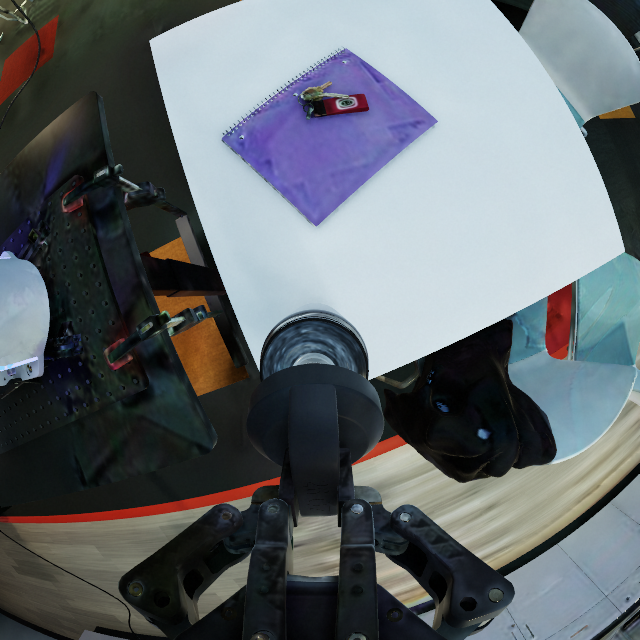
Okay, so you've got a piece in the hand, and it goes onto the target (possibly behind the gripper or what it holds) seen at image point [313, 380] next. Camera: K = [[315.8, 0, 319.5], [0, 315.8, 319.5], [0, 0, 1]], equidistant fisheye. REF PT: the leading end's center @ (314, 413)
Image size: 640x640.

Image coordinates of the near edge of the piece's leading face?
(317, 362)
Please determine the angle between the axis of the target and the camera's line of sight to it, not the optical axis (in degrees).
15
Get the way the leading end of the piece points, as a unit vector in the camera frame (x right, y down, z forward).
[-0.03, -0.53, 0.85]
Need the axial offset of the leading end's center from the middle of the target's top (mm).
24.0
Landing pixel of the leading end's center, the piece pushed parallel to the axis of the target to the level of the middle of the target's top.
(315, 399)
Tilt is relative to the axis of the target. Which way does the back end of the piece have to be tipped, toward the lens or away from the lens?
Toward the lens
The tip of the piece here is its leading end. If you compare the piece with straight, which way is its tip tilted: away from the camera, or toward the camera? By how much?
Toward the camera, 27 degrees
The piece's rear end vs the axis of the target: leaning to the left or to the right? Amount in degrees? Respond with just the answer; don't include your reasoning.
2 degrees right
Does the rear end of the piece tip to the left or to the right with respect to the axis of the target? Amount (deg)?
2 degrees right
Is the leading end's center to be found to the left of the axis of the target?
No
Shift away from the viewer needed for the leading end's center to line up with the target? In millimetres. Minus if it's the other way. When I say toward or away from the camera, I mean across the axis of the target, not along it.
-13.2
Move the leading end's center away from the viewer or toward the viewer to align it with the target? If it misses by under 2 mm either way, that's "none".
Toward
